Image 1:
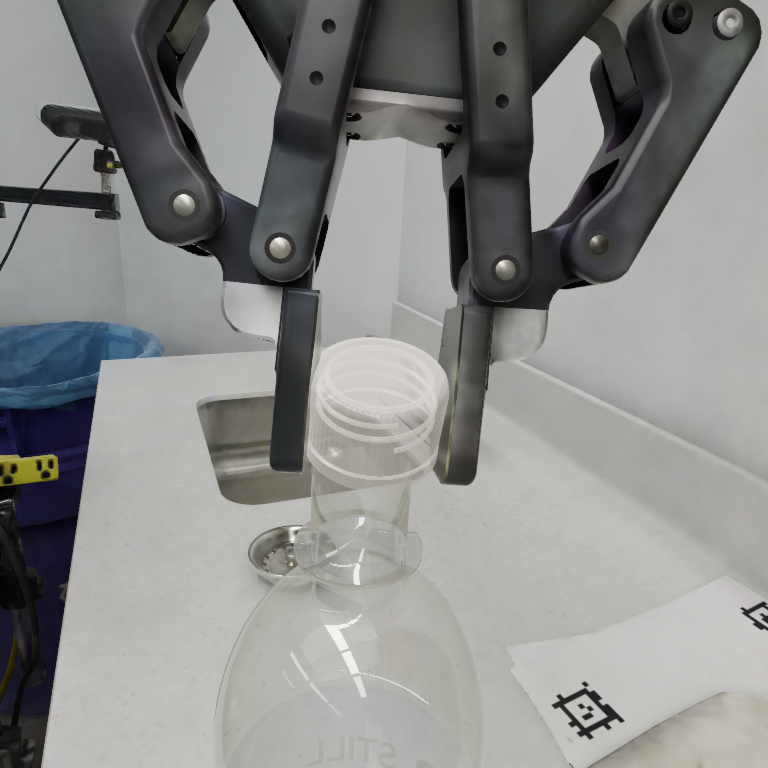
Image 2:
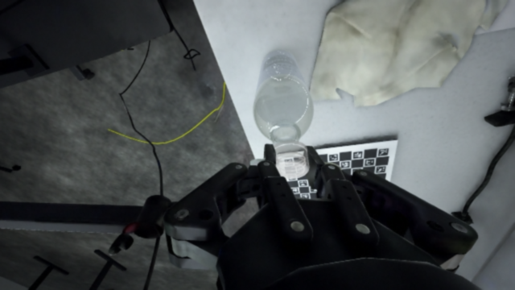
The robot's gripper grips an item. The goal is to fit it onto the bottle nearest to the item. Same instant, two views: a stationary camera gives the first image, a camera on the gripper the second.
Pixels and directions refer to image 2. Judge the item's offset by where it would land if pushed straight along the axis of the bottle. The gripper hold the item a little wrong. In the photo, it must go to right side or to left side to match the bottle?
Left side
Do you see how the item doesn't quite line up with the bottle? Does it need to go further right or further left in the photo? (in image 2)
It needs to go further left.
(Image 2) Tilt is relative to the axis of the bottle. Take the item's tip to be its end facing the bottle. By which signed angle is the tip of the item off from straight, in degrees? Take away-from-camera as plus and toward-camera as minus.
-18°
